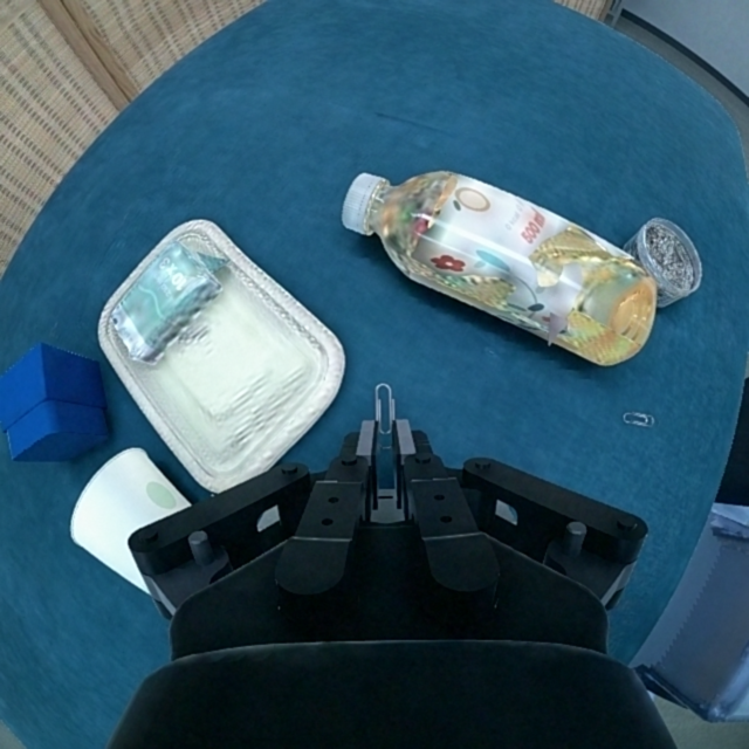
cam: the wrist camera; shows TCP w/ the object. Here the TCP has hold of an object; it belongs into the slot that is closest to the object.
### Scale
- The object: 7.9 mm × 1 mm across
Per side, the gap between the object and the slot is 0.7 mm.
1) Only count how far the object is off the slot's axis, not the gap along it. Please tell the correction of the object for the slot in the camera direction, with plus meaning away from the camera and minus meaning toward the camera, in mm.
+4.6 mm
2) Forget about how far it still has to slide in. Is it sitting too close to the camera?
Yes
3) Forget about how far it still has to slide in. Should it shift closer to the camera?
No
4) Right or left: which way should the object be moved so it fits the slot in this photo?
left
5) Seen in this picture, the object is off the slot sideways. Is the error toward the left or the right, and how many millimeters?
Toward the right, 1.6 mm
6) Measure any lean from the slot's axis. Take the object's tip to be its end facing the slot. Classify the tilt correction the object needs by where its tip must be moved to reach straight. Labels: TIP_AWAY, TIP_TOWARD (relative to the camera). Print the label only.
TIP_AWAY
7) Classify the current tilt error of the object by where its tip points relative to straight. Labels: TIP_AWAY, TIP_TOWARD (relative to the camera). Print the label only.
TIP_TOWARD
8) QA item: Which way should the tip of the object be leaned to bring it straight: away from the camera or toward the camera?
The tip should be leaned 12° away from the camera.
